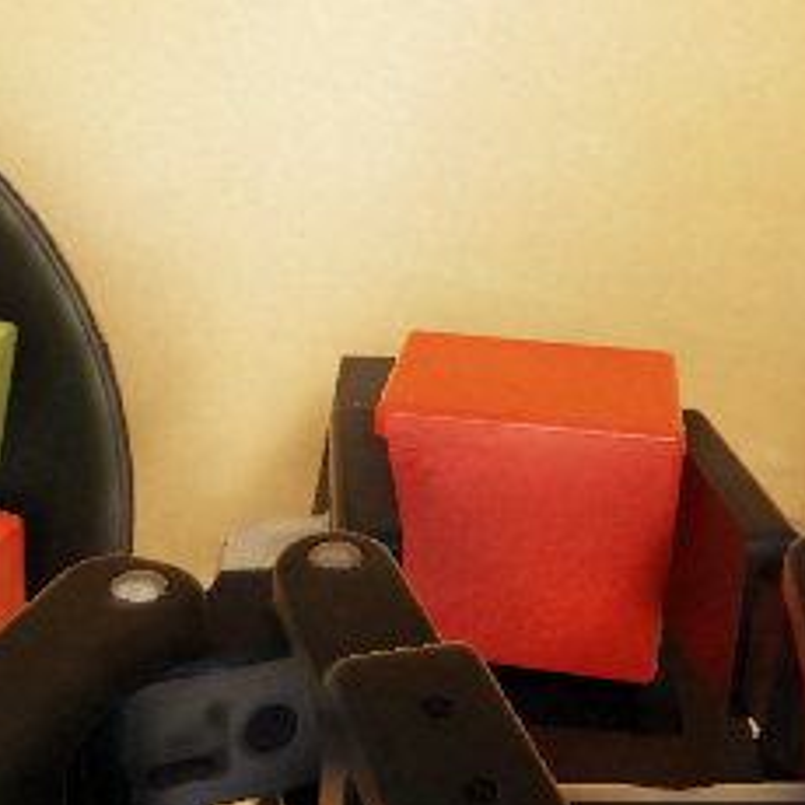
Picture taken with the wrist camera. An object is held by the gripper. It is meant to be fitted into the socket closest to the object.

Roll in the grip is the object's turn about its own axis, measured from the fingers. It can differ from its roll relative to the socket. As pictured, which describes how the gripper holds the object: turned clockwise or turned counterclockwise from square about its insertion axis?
It's held turned clockwise from square.
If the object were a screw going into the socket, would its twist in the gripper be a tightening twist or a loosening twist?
It would be a tightening twist of 13 degrees.
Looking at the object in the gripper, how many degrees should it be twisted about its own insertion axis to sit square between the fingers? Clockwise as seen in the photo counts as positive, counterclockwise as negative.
-13°
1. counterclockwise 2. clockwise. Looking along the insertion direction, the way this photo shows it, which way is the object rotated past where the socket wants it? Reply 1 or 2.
2
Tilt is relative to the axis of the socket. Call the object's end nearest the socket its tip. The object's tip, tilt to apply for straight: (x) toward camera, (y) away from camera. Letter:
y
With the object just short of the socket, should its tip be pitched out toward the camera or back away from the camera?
Back away from the camera
